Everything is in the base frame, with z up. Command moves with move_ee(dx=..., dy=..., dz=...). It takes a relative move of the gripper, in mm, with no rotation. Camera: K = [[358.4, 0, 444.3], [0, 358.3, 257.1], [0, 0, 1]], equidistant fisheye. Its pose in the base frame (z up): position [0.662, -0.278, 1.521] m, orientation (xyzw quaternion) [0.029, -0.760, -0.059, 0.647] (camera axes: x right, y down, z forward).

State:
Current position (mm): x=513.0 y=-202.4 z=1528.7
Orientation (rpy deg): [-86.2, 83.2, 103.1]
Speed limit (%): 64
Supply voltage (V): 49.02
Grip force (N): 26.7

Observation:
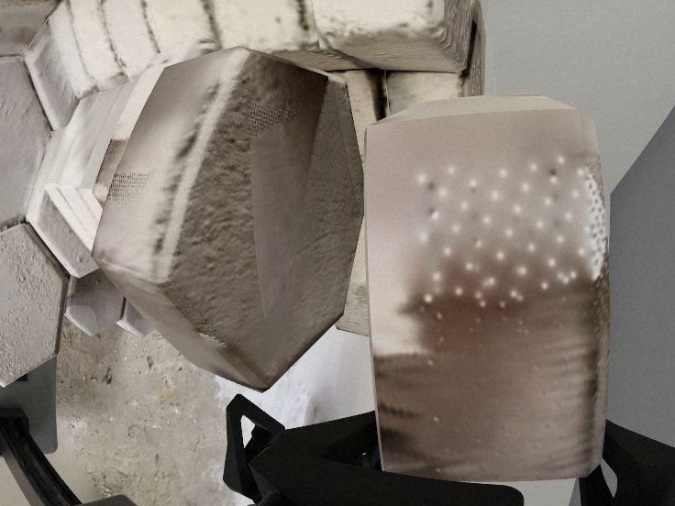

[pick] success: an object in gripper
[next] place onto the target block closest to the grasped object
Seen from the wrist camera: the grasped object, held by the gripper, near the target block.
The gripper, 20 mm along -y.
move_ee(dx=0.0, dy=-20.0, dz=0.0)
